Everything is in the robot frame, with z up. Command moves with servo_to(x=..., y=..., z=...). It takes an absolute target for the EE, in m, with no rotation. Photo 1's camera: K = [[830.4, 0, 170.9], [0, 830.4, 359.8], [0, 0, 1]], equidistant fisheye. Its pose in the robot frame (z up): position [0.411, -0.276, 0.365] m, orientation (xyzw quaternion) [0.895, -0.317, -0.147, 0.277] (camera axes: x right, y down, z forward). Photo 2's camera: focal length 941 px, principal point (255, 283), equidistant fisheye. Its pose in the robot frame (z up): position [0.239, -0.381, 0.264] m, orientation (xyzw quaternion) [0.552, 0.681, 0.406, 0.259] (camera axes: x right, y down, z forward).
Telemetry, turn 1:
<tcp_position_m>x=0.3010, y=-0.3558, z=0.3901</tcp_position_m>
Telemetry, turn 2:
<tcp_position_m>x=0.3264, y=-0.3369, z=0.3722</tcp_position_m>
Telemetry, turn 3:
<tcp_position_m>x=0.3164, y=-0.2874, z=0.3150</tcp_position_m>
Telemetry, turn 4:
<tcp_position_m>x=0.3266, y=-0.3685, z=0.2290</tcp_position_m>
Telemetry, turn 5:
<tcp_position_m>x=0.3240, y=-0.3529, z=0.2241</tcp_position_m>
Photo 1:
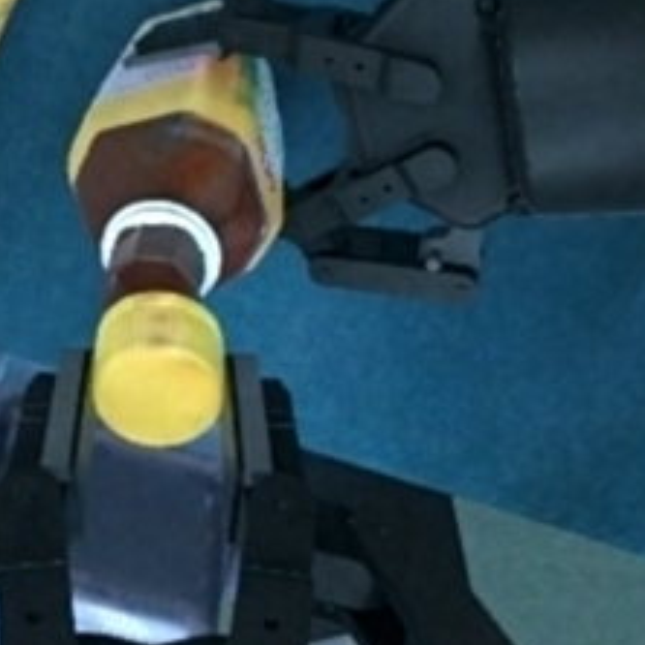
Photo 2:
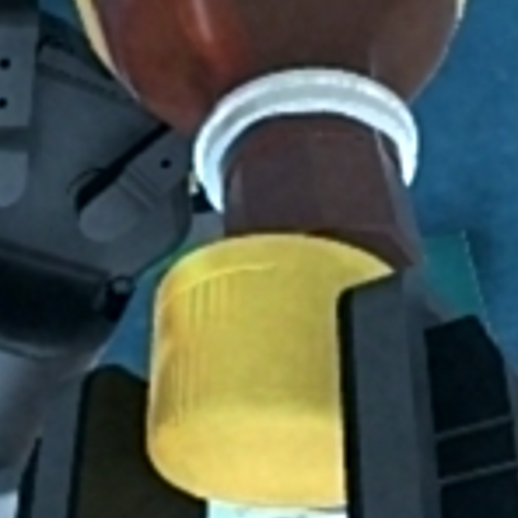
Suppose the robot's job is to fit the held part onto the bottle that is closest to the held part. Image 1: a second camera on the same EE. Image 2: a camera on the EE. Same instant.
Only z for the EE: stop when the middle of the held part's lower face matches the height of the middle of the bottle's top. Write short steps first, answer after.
Now at x=0.3240, y=-0.3529, z=0.2241
Move by x=0.0000, y=0.0000, z=-0.0069
x: 0.3240 + 0.0000 = 0.3240
y: -0.3529 + 0.0000 = -0.3529
z: 0.2241 - 0.0069 = 0.2172
So: servo_to(x=0.3240, y=-0.3529, z=0.2172)

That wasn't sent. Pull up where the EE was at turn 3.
x=0.3164, y=-0.2874, z=0.3150

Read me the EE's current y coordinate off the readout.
-0.3529 m
